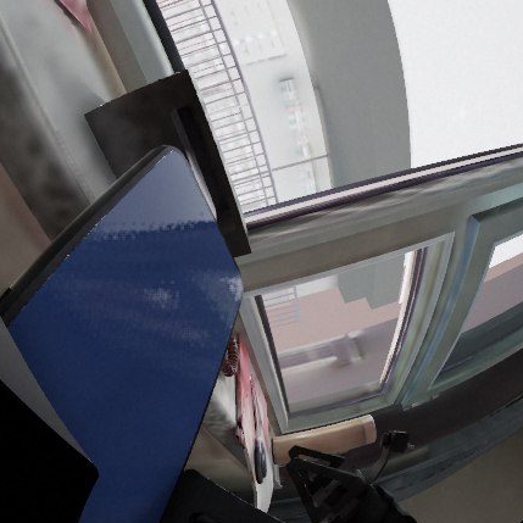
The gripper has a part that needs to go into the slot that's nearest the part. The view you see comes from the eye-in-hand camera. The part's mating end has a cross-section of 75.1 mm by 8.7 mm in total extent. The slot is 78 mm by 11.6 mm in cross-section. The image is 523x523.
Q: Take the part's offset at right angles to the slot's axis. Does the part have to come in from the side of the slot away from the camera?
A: Yes
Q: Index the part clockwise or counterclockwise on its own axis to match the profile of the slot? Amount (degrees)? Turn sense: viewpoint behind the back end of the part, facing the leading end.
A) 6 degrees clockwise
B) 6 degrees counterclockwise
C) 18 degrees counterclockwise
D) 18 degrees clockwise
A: A
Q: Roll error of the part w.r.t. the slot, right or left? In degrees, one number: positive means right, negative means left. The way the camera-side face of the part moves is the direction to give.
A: -6
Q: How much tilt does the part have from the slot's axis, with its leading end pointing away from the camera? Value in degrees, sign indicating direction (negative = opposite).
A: -3
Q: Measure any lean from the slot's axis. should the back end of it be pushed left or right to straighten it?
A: right
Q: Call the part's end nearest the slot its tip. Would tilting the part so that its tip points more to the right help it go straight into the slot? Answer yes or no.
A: no
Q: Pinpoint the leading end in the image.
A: x=208, y=221
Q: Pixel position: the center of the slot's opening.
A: x=206, y=174
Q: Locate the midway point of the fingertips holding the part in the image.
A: x=99, y=437
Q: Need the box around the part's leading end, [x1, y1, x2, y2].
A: [169, 149, 242, 279]
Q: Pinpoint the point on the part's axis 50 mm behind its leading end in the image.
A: x=160, y=314
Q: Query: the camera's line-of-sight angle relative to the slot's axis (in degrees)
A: 22 degrees
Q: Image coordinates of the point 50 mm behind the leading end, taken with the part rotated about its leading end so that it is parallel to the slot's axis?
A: x=210, y=314
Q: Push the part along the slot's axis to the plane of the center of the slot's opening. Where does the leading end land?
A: x=207, y=180
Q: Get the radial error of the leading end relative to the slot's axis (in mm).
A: 3.7 mm
